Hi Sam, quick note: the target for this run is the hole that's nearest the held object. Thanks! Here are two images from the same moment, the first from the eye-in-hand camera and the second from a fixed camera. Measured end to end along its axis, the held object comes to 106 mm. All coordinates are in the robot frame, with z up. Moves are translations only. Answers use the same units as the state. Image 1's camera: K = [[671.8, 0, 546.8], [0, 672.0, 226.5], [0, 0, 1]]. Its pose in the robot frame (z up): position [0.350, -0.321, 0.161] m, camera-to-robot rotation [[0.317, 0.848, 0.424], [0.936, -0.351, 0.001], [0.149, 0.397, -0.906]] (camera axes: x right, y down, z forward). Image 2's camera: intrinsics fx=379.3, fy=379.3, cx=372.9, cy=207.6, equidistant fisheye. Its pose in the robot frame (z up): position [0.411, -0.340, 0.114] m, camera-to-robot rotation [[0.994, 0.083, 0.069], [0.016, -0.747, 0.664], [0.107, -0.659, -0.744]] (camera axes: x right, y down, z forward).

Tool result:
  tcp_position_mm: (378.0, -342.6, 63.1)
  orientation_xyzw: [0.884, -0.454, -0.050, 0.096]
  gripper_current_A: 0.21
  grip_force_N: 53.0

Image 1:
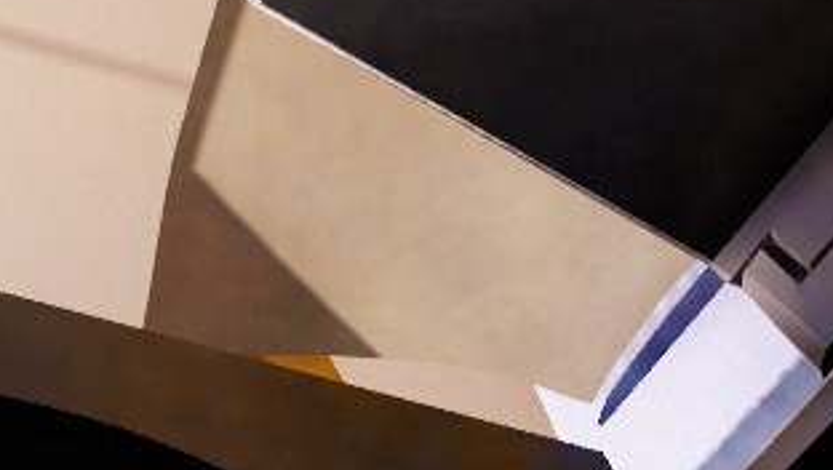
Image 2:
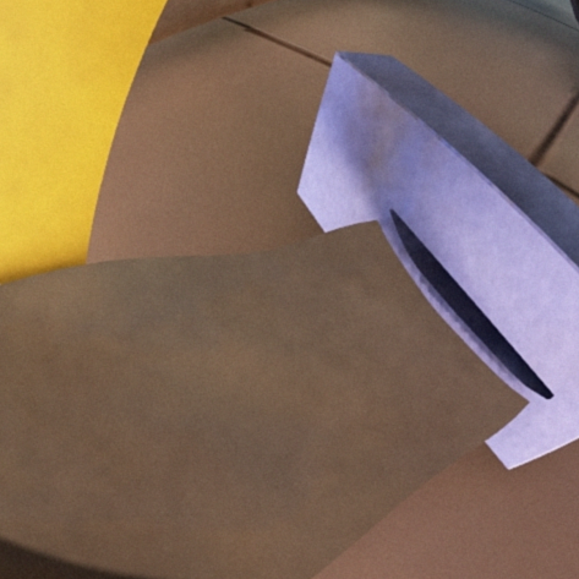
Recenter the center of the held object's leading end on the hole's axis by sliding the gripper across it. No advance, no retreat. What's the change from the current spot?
(1.5, -0.7, 3.2)
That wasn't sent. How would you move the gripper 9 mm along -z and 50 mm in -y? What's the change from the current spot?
(0.0, -50.0, -9.0)
